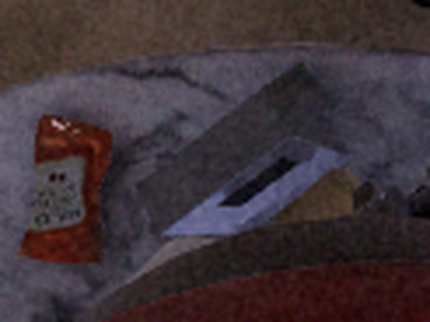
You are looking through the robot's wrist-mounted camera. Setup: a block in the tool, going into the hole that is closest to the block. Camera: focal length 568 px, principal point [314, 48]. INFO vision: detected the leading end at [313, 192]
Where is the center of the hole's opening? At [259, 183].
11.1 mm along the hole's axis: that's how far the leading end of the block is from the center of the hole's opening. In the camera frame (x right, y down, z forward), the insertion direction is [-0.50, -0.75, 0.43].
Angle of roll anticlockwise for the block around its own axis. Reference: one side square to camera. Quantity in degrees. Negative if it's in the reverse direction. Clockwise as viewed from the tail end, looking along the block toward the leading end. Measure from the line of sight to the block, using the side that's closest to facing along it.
21
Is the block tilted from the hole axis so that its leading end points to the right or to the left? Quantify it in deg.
left, 1°
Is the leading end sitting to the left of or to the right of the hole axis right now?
right
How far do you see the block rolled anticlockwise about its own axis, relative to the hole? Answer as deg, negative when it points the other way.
5
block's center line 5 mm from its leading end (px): [321, 205]
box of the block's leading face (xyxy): [272, 166, 352, 216]
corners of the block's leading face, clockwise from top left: [272, 216], [333, 166], [352, 169], [295, 215]
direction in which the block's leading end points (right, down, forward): [-0.51, -0.72, 0.46]
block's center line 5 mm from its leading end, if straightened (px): [321, 205]
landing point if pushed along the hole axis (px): [296, 162]
